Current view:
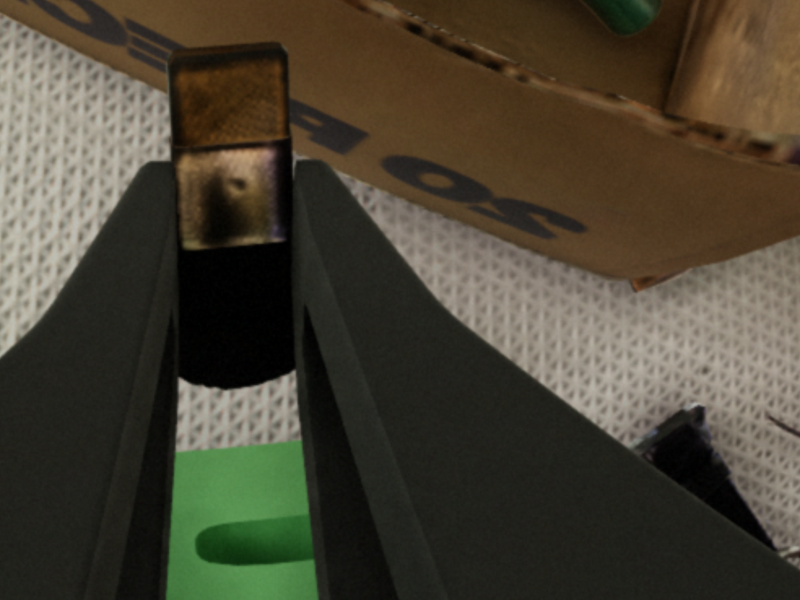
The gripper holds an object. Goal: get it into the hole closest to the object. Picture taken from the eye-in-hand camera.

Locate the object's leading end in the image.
(240, 379)
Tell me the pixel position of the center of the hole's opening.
(287, 539)
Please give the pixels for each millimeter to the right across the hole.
8.1
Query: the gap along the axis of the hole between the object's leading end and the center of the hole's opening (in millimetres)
26
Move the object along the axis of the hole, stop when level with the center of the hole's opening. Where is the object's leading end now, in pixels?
(241, 531)
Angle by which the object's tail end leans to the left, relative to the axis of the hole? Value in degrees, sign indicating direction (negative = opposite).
1
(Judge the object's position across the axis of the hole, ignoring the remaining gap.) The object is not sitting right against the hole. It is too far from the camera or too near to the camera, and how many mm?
Too far from the camera, by 1 mm.
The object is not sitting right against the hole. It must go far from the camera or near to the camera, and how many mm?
Near to the camera, by 1 mm.
